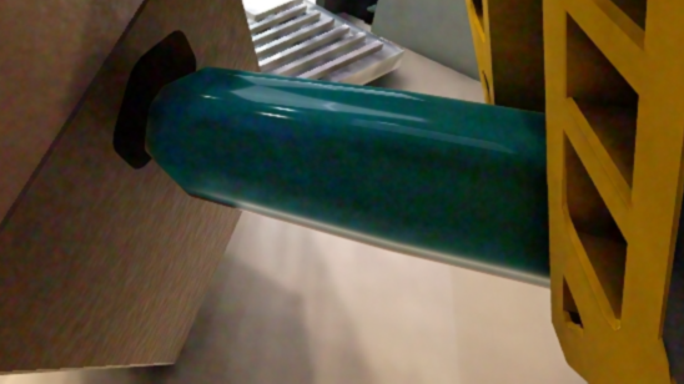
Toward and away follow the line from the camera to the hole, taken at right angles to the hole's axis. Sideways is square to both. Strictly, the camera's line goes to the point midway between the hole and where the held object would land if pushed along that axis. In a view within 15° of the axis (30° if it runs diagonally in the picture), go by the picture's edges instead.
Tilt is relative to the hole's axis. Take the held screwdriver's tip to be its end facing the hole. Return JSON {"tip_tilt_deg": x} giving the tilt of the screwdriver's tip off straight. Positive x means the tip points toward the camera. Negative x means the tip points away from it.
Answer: {"tip_tilt_deg": 5}
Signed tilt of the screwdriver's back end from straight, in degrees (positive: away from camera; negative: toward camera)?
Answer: +5°
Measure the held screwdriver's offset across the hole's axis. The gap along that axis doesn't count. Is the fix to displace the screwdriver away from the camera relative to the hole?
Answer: Yes
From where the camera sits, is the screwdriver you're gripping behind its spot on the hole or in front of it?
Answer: In front
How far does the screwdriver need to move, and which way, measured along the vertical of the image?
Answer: 3.7 mm toward the top
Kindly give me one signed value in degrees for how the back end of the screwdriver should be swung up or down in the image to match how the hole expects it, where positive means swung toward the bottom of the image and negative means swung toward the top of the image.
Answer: +12°
